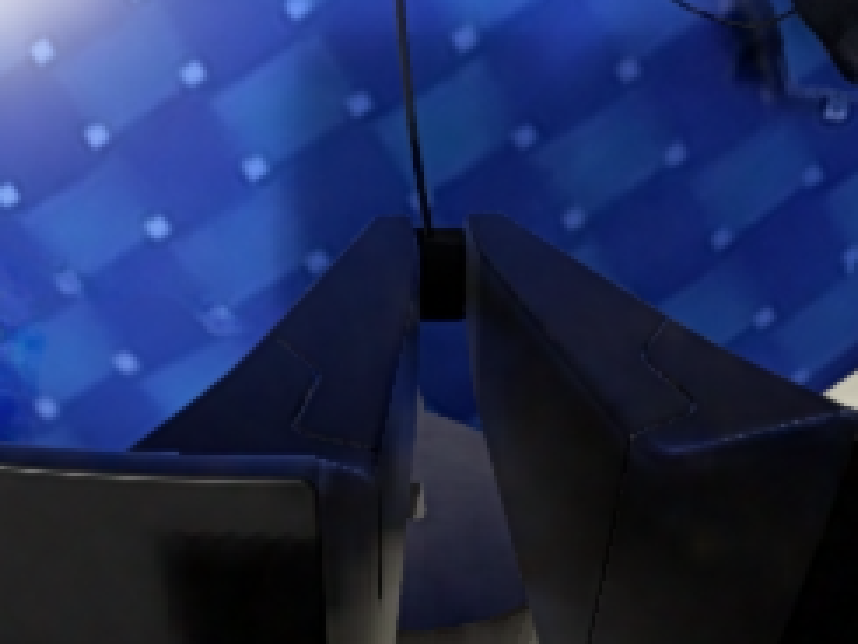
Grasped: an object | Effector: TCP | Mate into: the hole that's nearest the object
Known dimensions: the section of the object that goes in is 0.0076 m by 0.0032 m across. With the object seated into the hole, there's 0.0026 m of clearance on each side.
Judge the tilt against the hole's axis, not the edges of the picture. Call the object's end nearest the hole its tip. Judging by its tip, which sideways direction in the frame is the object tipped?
Right
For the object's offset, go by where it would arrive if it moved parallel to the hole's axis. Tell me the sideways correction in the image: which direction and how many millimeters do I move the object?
Left, 3.2 mm
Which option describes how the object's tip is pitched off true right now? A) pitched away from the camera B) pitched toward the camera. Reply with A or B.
A
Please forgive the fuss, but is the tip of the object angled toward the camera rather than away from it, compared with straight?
No
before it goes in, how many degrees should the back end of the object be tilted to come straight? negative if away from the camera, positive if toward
-14°
